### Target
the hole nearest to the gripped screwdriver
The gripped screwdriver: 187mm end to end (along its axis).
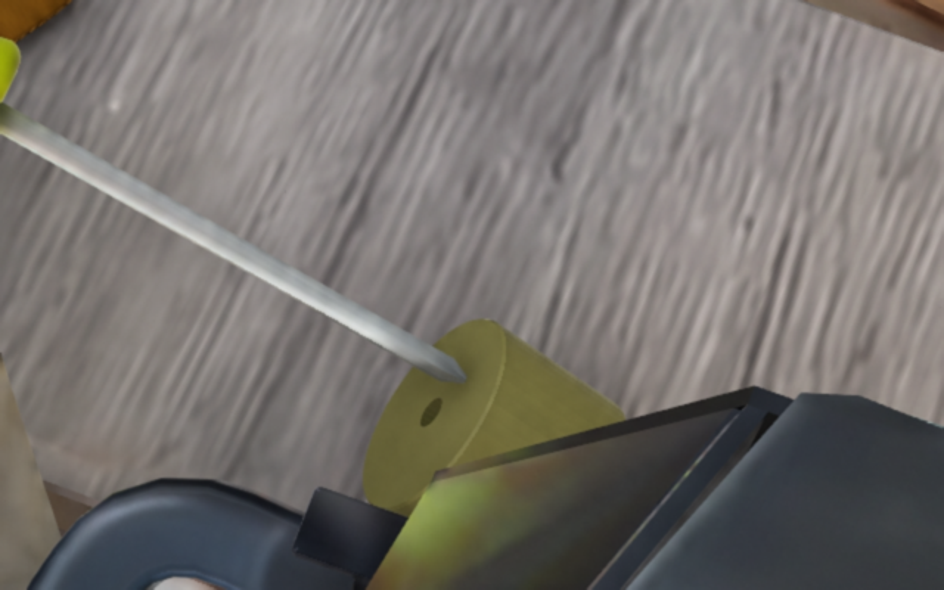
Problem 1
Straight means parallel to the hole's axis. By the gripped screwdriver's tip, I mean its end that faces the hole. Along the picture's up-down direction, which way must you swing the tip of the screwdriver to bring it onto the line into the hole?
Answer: Downward

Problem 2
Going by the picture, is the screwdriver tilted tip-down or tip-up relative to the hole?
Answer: tip-up

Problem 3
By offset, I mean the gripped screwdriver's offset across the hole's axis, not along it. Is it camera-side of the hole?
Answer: Yes.

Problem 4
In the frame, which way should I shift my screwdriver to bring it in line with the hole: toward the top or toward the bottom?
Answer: bottom

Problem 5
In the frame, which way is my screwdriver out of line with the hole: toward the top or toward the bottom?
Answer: top

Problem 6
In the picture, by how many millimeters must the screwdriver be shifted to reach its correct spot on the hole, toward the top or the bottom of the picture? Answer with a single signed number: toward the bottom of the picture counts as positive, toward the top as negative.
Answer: +8.4 mm

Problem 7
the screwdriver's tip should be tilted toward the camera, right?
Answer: no

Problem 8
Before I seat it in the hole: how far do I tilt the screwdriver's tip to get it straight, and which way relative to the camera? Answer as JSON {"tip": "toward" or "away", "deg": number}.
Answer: {"tip": "away", "deg": 6.5}

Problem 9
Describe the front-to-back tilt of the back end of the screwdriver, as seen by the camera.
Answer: Leaning away from the camera
